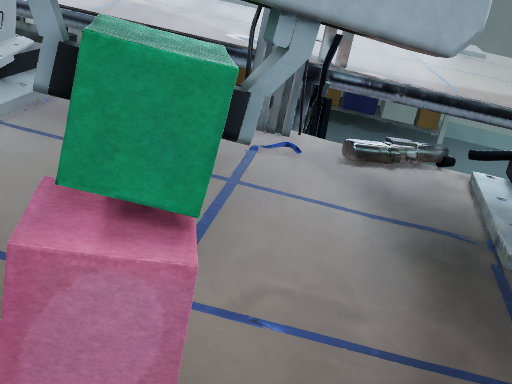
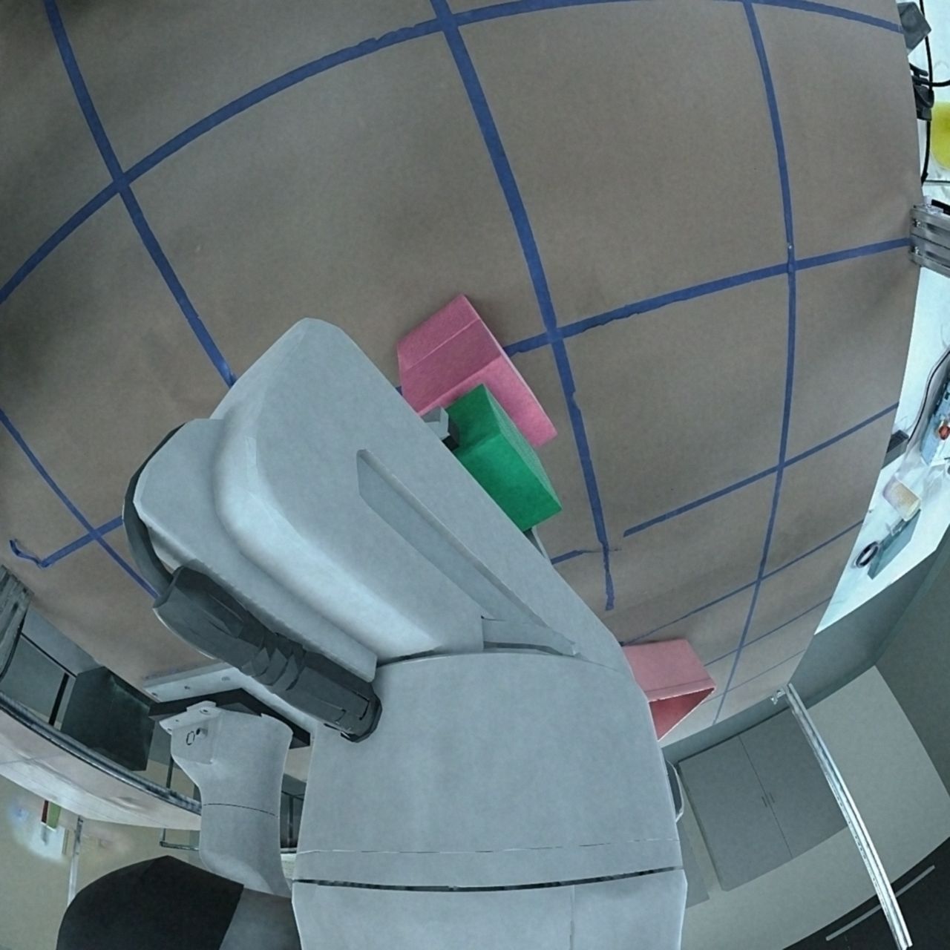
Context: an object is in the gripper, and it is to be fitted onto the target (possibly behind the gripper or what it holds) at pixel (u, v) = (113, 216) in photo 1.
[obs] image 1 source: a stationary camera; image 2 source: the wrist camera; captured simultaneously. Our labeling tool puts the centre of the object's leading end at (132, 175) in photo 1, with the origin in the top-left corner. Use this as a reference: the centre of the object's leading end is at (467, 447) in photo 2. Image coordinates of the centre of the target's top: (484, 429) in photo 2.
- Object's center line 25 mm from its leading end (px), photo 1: (150, 108)
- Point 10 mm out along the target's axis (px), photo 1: (117, 189)
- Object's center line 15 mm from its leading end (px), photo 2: (470, 462)
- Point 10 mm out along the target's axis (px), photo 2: (488, 439)
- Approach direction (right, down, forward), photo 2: [-0.16, -0.59, 0.79]
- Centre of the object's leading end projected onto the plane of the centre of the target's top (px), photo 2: (463, 434)
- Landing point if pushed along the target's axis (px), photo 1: (127, 206)

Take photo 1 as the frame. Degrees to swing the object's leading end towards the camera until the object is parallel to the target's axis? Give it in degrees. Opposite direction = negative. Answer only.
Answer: -1

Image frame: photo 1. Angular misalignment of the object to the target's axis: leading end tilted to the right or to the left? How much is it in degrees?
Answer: 6 degrees left

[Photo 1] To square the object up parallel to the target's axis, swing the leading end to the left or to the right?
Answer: Right

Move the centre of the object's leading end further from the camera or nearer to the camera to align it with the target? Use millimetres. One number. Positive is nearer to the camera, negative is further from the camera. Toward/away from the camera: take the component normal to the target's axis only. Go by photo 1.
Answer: 10.1

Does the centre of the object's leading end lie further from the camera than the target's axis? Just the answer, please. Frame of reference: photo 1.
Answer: Yes

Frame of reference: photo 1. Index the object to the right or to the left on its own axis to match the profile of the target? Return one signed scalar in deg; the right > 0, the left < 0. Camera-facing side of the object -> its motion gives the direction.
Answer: -1

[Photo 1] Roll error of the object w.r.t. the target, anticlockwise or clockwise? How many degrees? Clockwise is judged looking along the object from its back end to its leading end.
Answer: 1 degree anticlockwise

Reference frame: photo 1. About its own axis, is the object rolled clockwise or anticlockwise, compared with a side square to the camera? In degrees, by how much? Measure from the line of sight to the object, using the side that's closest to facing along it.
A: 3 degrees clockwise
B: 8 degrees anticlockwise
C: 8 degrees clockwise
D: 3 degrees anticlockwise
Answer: D

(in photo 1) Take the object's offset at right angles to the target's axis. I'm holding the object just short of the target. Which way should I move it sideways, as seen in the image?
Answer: Left.

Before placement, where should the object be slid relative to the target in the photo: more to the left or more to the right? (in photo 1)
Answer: It should be slid more to the left.
